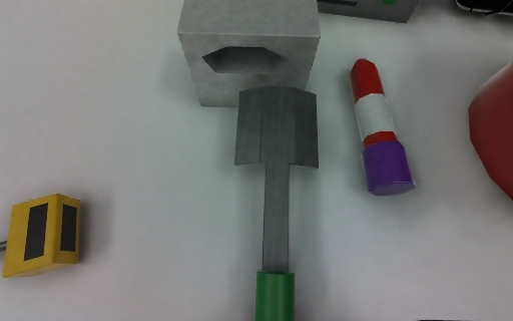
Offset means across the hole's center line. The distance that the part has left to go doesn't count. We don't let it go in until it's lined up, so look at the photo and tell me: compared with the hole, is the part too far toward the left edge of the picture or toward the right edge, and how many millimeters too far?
Toward the right edge, 15.7 mm
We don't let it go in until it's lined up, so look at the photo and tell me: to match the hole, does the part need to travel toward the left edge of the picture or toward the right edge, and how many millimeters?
Toward the left edge, 15.7 mm
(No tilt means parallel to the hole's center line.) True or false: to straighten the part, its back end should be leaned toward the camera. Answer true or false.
true
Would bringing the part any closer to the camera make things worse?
No
